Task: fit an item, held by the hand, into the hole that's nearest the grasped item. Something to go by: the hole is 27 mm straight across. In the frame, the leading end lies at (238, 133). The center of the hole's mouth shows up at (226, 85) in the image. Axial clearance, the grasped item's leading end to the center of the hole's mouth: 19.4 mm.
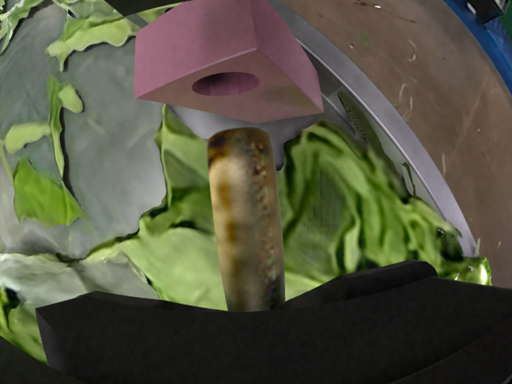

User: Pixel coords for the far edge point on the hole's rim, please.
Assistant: (227, 95)
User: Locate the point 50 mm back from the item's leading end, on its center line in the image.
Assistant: (251, 259)
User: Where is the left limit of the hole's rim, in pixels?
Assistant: (192, 89)
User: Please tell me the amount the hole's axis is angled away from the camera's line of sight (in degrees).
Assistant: 70°
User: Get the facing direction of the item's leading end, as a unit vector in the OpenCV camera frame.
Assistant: [-0.11, -0.99, 0.04]
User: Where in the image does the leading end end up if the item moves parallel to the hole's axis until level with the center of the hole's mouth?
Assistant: (233, 86)
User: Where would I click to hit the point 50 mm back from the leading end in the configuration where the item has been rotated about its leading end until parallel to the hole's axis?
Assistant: (250, 256)
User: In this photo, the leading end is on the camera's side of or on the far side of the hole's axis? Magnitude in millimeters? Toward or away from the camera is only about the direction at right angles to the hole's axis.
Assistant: Far side, 2.3 mm
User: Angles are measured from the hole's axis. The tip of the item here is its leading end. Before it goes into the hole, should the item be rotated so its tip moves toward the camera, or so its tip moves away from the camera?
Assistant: It should be rotated so its tip moves toward the camera.
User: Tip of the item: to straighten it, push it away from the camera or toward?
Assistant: Toward
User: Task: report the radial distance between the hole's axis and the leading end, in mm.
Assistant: 3.6 mm
